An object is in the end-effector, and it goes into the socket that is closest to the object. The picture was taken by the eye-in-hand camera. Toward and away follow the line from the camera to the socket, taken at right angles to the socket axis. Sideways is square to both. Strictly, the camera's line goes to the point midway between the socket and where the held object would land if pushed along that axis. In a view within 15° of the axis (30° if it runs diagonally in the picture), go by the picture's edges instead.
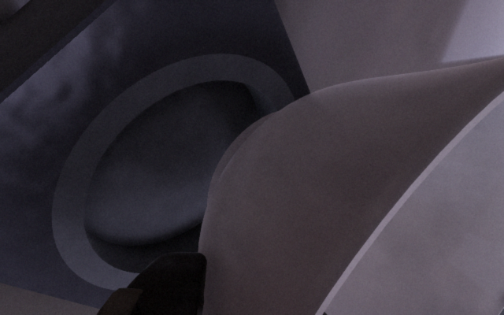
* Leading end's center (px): (274, 181)
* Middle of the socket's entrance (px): (199, 186)
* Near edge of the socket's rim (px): (124, 127)
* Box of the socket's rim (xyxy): [83, 80, 283, 273]
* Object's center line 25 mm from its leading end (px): (323, 218)
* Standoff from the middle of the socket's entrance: 0.0187 m
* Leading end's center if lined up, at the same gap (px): (228, 216)
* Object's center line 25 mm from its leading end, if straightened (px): (324, 224)
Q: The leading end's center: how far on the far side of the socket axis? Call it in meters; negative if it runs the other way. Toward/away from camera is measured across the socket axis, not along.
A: 0.0067
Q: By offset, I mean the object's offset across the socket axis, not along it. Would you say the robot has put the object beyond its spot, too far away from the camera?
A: Yes
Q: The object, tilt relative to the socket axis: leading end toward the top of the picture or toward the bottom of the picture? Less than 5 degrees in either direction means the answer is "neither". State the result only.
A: neither
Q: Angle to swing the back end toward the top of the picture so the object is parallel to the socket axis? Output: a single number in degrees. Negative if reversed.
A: -2
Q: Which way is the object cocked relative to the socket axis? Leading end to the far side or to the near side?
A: Far side
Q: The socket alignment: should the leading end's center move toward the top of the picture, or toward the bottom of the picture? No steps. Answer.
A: Down
